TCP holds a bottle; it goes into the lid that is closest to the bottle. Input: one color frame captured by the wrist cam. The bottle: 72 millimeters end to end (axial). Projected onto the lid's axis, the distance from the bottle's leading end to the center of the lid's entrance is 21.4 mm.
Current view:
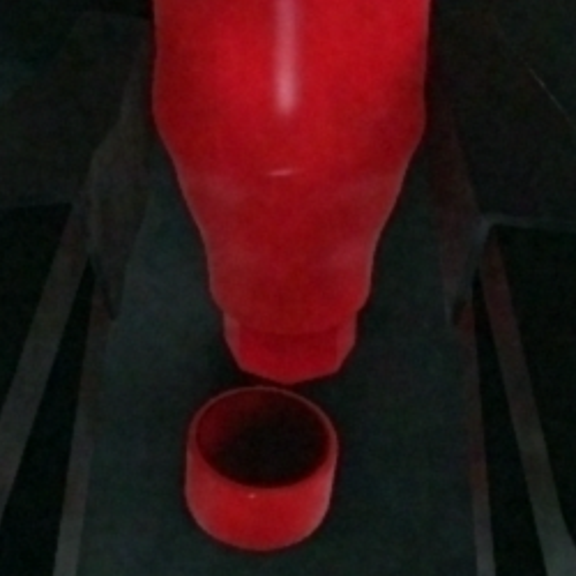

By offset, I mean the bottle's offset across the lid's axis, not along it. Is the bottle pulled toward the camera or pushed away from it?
pulled
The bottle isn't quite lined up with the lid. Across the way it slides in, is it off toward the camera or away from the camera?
toward
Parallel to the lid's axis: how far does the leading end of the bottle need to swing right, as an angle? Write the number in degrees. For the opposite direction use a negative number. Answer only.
-5
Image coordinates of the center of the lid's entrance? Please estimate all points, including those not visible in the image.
[263, 436]
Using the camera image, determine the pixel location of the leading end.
[289, 340]
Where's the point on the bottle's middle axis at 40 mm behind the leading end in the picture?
[291, 46]
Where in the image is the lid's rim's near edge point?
[257, 485]
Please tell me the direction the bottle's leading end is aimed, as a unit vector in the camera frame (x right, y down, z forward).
[0.00, 0.81, 0.59]
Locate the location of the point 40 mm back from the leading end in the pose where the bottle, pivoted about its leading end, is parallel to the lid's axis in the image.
[324, 51]
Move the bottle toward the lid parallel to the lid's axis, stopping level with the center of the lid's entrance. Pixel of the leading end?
[275, 460]
